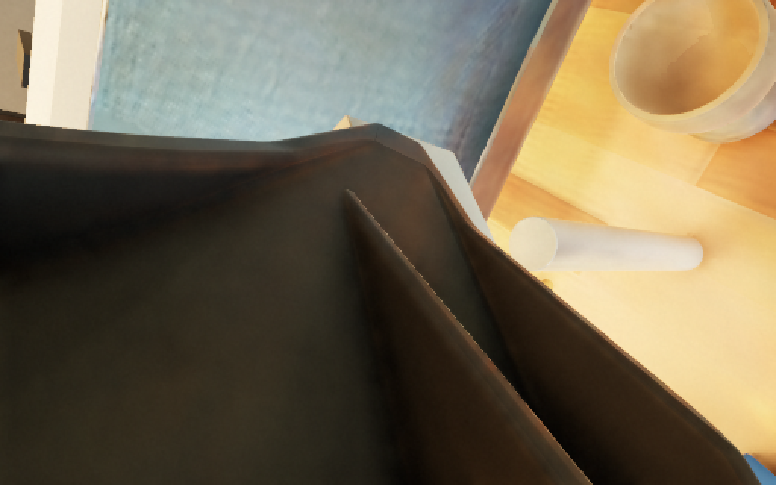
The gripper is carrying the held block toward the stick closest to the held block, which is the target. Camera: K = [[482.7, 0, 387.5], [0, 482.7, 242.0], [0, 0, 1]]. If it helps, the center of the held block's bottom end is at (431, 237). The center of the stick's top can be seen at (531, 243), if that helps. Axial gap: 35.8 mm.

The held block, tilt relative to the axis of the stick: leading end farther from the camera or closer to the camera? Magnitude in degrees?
1° farther

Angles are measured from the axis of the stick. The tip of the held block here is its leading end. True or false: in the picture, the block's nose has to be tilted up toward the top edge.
True

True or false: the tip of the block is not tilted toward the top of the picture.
True

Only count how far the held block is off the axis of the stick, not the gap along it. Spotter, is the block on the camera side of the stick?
No

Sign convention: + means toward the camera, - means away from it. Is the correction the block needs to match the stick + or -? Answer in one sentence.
The correction is +.

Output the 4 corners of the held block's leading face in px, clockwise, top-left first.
(376, 220), (453, 150), (503, 258), (410, 320)

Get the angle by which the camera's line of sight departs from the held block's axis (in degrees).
43

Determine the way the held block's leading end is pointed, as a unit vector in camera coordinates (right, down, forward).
[0.73, 0.10, 0.67]

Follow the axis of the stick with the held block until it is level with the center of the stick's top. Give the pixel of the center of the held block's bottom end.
(521, 243)
